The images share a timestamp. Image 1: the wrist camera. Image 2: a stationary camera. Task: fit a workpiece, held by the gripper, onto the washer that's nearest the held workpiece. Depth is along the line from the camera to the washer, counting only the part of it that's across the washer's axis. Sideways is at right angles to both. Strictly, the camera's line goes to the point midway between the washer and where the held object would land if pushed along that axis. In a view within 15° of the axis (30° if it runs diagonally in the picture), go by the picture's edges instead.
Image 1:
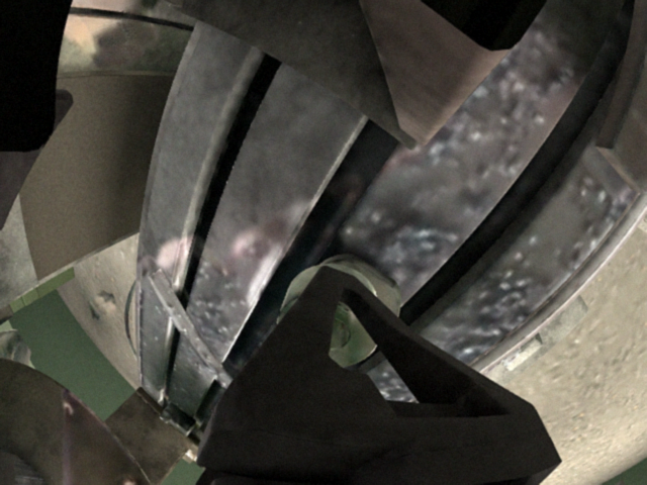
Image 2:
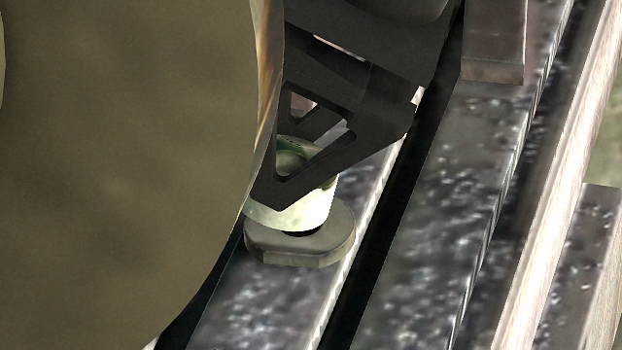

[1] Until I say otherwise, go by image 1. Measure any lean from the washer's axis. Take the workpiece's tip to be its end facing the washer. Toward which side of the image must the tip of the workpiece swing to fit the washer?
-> Right
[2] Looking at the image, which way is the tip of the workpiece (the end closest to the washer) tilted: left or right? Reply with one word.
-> left
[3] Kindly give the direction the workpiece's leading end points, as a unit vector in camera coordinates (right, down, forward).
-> [0.09, -0.40, 0.91]
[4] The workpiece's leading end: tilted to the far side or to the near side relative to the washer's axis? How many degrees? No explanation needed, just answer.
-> Far side, 6°
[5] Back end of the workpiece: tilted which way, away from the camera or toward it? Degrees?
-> Toward the camera, 6°
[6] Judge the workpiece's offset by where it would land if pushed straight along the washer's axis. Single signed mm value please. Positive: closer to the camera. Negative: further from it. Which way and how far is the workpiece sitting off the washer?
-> 2.0
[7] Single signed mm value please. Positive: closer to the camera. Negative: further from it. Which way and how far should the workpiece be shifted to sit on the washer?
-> -2.0
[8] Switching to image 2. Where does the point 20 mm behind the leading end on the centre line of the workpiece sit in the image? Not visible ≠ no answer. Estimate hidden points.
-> (290, 163)
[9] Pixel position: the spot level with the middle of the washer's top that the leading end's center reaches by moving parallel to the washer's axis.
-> (281, 219)
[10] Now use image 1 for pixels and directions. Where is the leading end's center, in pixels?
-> (331, 303)
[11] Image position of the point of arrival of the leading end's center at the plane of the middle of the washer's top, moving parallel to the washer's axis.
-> (337, 293)
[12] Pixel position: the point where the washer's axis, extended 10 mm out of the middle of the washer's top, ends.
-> (344, 316)
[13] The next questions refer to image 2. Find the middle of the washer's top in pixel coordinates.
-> (299, 223)
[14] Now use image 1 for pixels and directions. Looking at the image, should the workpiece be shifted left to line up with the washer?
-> No
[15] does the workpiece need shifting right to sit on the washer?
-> yes
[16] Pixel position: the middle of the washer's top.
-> (350, 304)
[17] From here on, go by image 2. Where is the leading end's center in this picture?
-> (280, 203)
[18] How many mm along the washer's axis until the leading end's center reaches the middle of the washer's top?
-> 8.5 mm
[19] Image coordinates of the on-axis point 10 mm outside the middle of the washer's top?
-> (298, 203)
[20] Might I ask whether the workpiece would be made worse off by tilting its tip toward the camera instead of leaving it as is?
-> Yes
